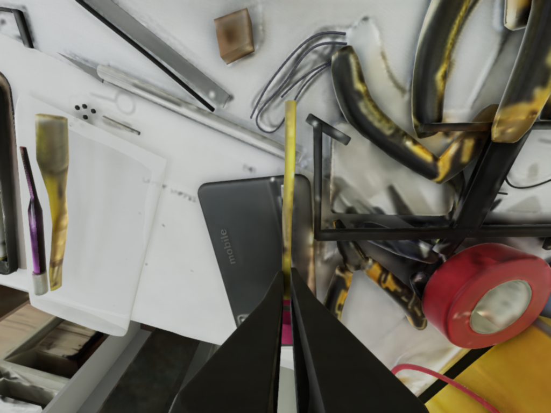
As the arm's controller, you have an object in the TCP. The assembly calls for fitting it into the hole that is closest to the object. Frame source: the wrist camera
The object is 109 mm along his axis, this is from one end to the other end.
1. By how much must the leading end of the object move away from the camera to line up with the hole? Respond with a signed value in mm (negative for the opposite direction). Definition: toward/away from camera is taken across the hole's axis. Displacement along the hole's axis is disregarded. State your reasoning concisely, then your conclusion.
Leading end at (286, 298), hole at (286, 308)
Gap along the axis ≈ 8.2 mm
Pushed straight in, it lands at (286, 308)
Its miss has a component of 0.3 px towards the camera
Scale that way ≈ 1.39 px/mm
Offset = 0.3 / 1.39 = 0.2 mm
Answer: 0.2

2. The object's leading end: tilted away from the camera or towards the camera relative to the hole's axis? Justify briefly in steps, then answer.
Leading end at (286, 298)
50 mm back along its center line: (288, 224)
If it were straight, that would be at (288, 227)
The difference has a component of 2.6 px away from the camera
At about 0.88 px/mm, that's 2.6 / 0.88 = 3.0 mm
Its back end leans asin(3.0 / 50) = 3° that way, so its leading end points towards the camera
Answer: Towards
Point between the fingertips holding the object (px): (286, 277)
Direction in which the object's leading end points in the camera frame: [0.00, 0.95, 0.31]
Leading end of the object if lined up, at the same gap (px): (287, 298)
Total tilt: 3°
